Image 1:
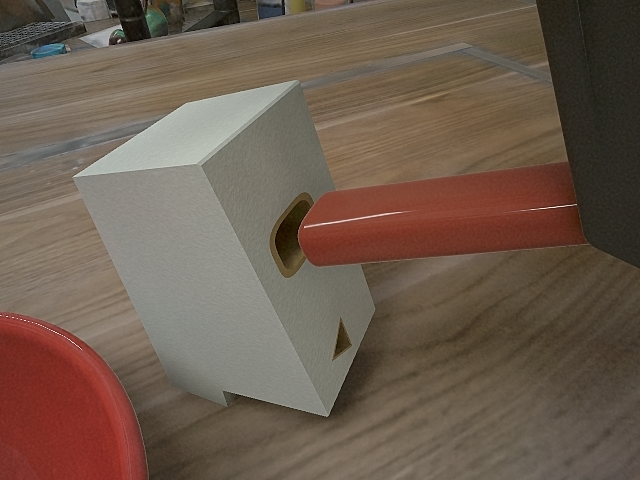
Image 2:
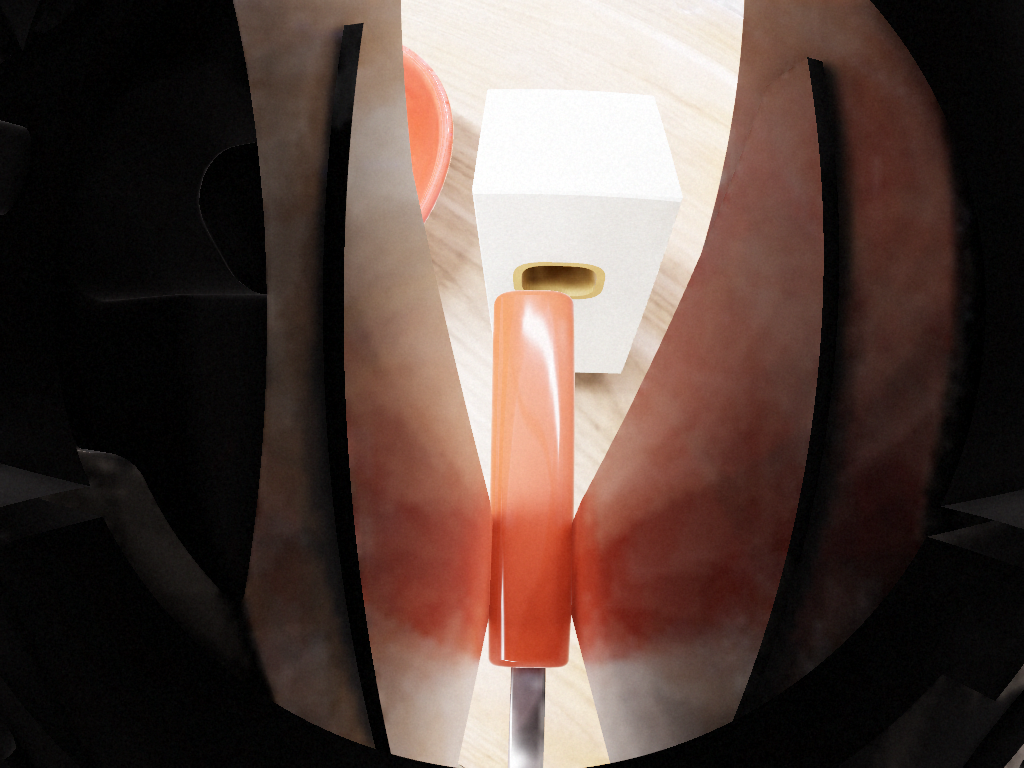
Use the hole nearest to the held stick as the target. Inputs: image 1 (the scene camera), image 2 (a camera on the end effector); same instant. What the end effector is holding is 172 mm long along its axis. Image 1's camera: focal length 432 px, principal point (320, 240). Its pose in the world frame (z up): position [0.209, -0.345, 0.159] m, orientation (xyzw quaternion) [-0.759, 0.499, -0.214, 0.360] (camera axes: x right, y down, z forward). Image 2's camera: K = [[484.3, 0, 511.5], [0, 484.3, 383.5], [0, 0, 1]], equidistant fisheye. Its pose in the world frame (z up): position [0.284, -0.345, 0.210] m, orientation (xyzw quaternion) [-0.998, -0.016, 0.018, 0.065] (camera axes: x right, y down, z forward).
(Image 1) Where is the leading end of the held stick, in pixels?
(312, 229)
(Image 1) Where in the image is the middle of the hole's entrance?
(297, 233)
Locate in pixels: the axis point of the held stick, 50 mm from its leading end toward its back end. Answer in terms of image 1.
(532, 208)
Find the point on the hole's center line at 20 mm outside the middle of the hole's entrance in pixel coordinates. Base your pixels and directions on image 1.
(361, 234)
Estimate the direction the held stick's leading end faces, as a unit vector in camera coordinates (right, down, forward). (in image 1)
[-0.84, 0.07, 0.54]
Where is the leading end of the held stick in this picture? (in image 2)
(533, 299)
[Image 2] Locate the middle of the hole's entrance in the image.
(558, 281)
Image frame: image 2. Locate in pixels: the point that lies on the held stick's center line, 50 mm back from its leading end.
(532, 489)
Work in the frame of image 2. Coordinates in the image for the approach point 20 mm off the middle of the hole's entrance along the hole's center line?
(559, 343)
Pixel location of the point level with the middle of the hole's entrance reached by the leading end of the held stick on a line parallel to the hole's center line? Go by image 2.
(534, 266)
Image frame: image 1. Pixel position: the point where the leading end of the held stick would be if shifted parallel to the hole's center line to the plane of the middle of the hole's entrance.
(277, 229)
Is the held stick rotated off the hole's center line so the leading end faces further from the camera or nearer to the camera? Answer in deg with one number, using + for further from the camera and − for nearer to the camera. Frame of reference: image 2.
5
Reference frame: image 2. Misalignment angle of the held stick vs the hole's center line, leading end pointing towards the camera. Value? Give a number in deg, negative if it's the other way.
-5
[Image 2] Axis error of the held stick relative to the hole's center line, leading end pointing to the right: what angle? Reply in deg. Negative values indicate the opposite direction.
-1
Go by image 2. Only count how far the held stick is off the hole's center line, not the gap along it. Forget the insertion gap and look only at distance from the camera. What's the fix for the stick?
Move it away from the camera.
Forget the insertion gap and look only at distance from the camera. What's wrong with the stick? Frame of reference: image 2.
Too close to the camera.
